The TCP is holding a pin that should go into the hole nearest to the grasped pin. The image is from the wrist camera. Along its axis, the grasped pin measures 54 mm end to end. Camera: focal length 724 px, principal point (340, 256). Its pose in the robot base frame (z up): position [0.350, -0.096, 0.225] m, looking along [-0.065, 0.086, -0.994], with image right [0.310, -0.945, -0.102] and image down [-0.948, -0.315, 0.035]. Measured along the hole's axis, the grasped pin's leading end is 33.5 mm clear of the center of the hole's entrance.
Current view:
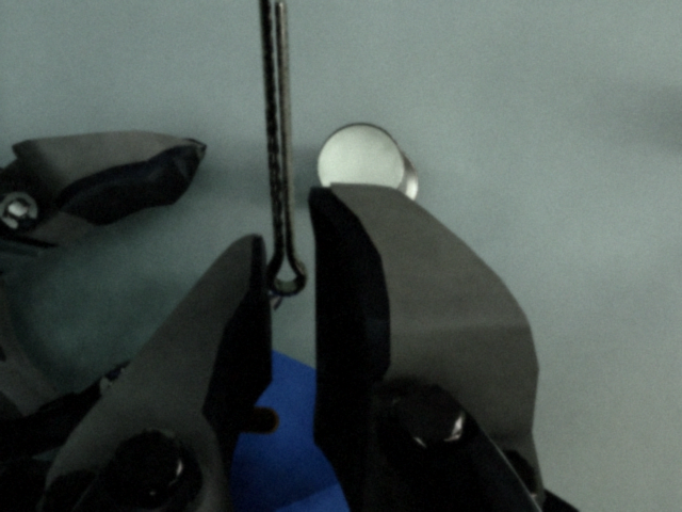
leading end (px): (287, 295)
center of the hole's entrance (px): (249, 419)
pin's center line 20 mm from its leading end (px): (282, 196)
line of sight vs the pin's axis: 55 deg
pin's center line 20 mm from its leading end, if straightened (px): (302, 198)
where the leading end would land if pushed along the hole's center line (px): (266, 426)
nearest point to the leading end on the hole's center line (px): (268, 287)
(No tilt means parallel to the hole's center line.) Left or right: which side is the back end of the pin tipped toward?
Left
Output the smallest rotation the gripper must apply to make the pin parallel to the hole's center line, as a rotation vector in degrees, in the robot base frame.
[5, 2, -8]
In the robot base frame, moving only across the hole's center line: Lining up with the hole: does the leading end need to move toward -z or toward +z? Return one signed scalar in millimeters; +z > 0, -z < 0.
-1
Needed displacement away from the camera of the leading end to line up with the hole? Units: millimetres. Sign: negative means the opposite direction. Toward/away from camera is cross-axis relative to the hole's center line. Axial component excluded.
+1
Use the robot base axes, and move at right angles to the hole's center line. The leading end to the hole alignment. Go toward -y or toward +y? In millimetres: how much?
4 mm +y
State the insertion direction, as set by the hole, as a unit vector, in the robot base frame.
[-0.88, -0.06, -0.48]
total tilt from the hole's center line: 10 deg
